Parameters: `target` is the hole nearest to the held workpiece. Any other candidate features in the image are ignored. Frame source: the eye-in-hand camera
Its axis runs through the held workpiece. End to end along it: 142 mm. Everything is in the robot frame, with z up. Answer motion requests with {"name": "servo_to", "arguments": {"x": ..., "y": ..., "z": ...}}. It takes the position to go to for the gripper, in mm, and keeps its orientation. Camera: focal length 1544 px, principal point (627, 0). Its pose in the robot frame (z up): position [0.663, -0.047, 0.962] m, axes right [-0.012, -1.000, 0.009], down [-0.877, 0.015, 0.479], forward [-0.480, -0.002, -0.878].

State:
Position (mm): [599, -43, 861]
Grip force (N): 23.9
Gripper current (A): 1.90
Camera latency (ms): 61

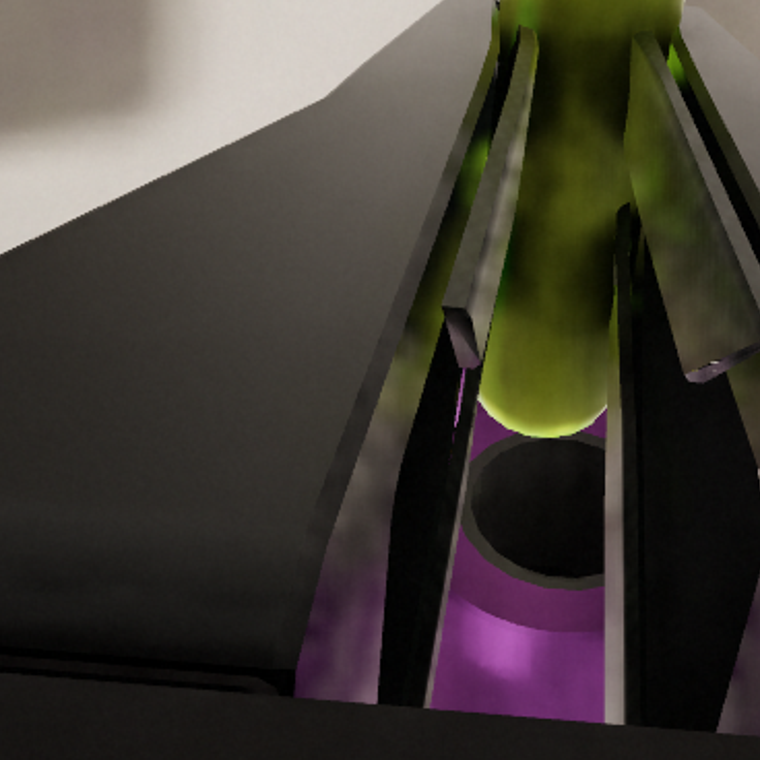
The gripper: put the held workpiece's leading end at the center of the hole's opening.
{"name": "servo_to", "arguments": {"x": 581, "y": -44, "z": 854}}
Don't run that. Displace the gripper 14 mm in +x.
{"name": "servo_to", "arguments": {"x": 613, "y": -43, "z": 861}}
